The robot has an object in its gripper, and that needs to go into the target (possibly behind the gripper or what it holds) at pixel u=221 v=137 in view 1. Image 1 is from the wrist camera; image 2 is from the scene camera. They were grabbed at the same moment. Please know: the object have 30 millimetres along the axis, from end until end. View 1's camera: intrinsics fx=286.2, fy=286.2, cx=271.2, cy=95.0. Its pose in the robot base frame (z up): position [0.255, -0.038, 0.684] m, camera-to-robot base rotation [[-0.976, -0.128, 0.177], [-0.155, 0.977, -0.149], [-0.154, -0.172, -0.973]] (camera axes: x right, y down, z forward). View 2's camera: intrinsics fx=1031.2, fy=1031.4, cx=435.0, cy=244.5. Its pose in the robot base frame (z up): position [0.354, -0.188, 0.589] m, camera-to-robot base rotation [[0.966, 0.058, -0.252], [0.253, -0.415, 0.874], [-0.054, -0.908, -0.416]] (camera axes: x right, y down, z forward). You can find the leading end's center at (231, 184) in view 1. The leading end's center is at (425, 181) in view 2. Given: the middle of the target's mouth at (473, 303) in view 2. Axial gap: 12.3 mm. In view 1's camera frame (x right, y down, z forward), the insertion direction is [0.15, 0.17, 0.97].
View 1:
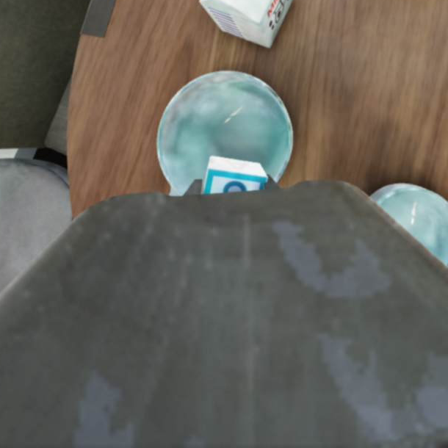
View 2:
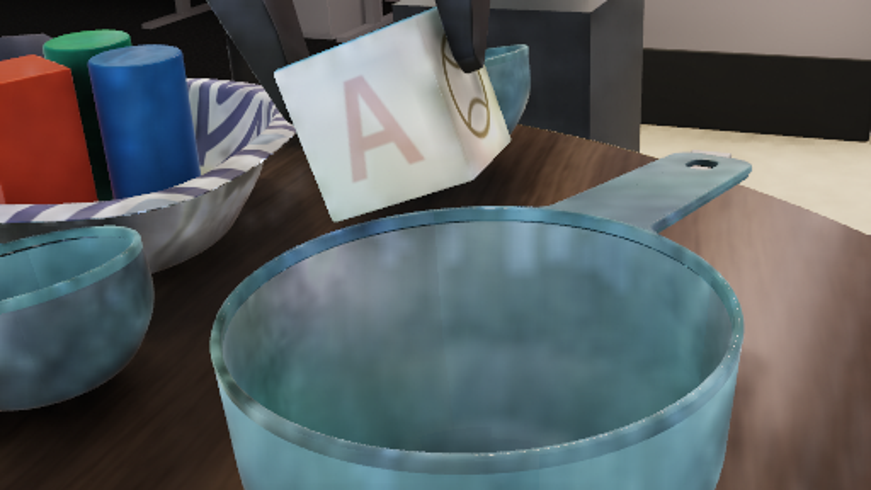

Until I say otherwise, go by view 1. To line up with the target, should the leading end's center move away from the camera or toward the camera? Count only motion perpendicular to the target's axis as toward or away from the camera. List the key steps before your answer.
View 1: leading end at (231, 184), target at (221, 137)
View 2: leading end at (425, 181), target at (473, 303)
Let g be the gap along the axis, d the offset away from view 1's camera, and s the offset downward in view 1
s ≈ 28.6 mm
In view 1 it looks -8.3 mm out along the axis: 0.32 g + 0.92 d - 0.22 s = -8.3
In view 2 it looks 24.0 mm out along the axis: 0.88 g + 0.03 d + 0.47 s = 24.0
Solving: g = 12.2 mm, d = -6.4 mm
Answer: Away

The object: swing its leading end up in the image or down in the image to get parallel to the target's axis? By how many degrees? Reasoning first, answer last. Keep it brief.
Leading end at (231, 184)
10 mm back along its center line: (231, 190)
If it were straight, that would be at (225, 187)
The difference has a component of 3.9 px down in the image
At about 1.9 px/mm, that's 3.9 / 1.9 = 2.1 mm
Its back end leans asin(2.1 / 10) = 12° that way, so its leading end points up in the image
Answer: Down, 12 degrees

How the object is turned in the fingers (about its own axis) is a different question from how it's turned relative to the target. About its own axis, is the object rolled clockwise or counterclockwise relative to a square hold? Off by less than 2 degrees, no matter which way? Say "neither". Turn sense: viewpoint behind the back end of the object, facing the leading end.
Clockwise

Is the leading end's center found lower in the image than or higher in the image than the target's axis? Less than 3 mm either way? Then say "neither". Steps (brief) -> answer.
Leading end at (231, 184), target at (221, 137)
Gap along the axis ≈ 12.3 mm
Pushed straight in, it lands at (236, 182)
Its miss has a component of 46.0 px down in the image
Scale that way ≈ 1.61 px/mm
Offset = 46.0 / 1.61 = 28.6 mm
Answer: Lower

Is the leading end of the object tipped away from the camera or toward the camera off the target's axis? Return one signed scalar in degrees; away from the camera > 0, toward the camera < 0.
+17

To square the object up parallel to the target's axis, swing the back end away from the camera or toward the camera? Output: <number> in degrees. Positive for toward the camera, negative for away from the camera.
-17
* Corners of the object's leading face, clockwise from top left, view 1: (210, 155), (260, 162), (251, 213), (200, 207)
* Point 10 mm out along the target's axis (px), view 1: (216, 137)
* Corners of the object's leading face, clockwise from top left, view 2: (331, 224), (385, 182), (513, 141), (474, 180)
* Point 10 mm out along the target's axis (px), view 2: (471, 251)
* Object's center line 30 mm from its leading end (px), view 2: (369, 33)
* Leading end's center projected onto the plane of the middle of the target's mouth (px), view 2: (429, 239)
